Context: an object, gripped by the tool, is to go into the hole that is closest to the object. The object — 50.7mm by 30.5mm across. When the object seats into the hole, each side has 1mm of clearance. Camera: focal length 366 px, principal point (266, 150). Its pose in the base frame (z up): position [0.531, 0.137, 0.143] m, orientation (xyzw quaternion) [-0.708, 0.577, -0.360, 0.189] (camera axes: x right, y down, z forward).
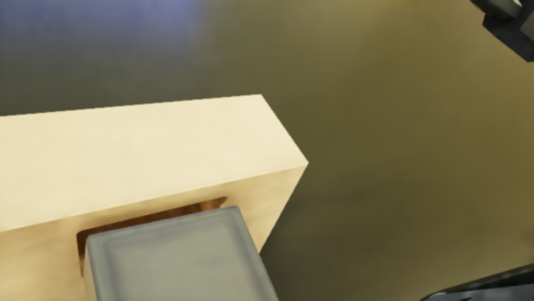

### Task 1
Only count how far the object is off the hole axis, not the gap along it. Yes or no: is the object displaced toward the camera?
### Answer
Yes
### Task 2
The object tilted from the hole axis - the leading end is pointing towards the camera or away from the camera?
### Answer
towards
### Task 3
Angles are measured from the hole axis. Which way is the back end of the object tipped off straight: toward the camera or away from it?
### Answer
The back end is tipped away from the camera.
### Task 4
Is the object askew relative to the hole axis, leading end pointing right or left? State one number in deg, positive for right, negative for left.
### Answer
+3
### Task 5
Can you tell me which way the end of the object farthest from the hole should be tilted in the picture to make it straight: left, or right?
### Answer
Right
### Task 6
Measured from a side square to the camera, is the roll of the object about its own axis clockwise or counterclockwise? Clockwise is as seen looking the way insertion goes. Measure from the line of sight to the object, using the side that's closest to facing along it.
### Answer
clockwise
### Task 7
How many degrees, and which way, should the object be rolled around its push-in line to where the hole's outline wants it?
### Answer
3° counterclockwise.
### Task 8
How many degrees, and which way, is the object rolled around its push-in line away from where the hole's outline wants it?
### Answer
3° clockwise.
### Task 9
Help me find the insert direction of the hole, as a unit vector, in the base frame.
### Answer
[0.84, 0.54, 0.00]
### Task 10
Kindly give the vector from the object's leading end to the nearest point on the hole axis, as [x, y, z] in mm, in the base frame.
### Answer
[0.0, 0.0, -6.9]
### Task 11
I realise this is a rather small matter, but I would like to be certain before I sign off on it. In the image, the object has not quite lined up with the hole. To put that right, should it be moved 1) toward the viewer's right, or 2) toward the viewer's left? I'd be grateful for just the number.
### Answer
2
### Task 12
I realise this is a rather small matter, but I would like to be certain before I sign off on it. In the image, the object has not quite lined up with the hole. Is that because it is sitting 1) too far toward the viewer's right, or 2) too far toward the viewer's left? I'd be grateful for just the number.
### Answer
1
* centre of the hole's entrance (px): (156, 236)
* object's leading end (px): (162, 237)
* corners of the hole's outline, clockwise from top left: (75, 231), (229, 195), (213, 239), (81, 279)
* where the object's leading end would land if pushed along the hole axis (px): (158, 226)
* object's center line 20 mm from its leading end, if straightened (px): (181, 288)
